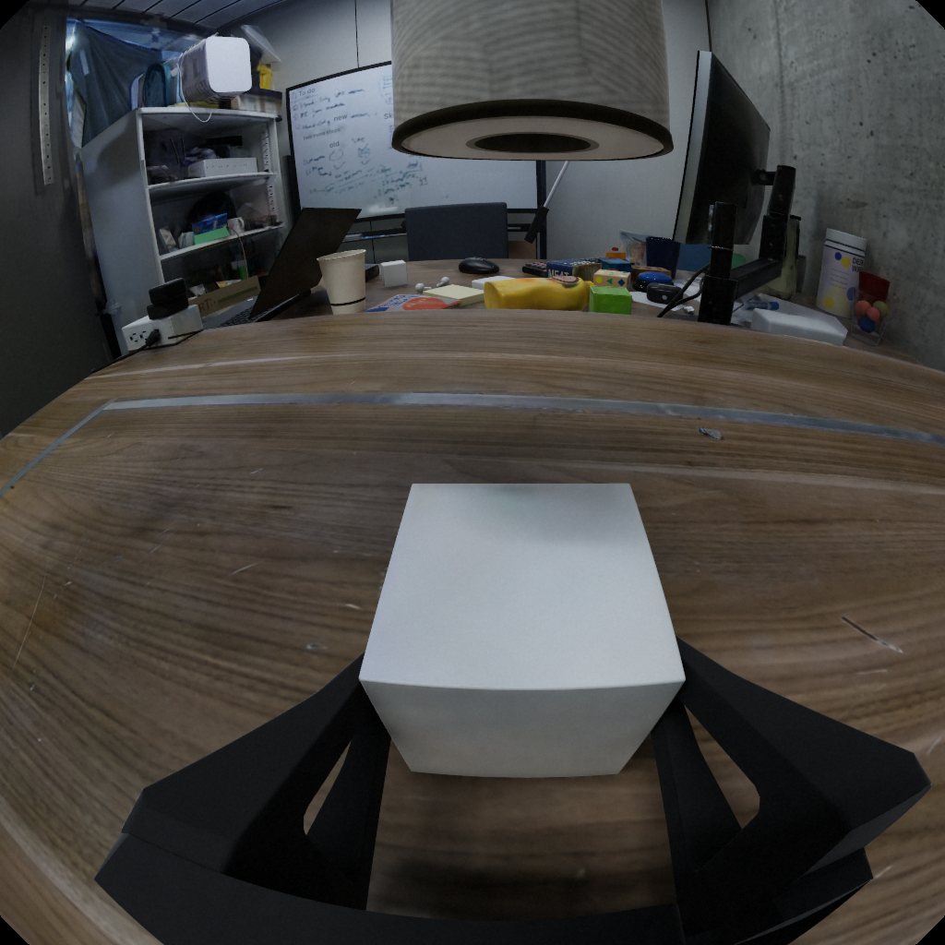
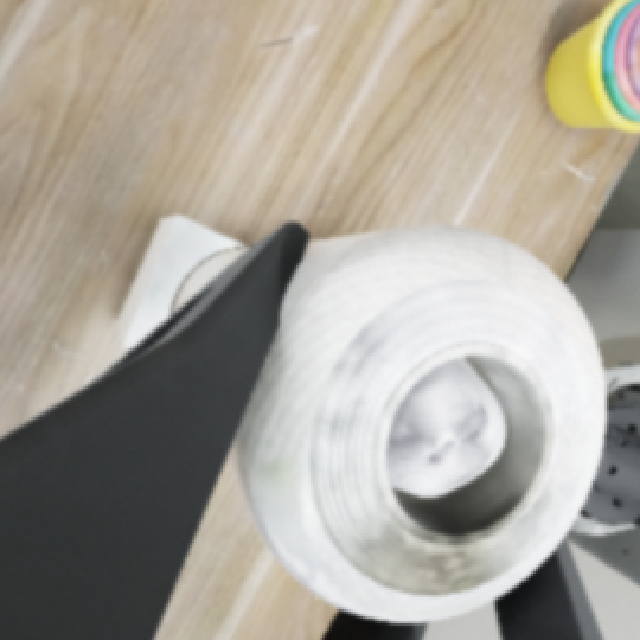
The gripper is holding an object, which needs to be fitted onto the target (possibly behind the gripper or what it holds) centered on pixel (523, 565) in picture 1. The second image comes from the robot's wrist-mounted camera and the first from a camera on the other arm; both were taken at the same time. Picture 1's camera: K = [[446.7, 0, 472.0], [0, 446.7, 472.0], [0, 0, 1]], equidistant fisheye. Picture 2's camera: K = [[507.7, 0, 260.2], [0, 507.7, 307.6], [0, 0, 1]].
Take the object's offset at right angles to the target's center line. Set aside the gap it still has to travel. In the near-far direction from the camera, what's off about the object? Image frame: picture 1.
It's too far from the camera.
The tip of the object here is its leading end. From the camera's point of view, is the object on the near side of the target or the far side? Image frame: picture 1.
The far side.
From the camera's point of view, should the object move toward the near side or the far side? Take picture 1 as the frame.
Toward the near side.
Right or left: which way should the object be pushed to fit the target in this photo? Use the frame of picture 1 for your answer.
It should be pushed to the left.
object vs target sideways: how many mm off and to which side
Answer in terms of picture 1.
1 mm, right
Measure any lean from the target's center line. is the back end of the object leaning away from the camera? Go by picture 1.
yes
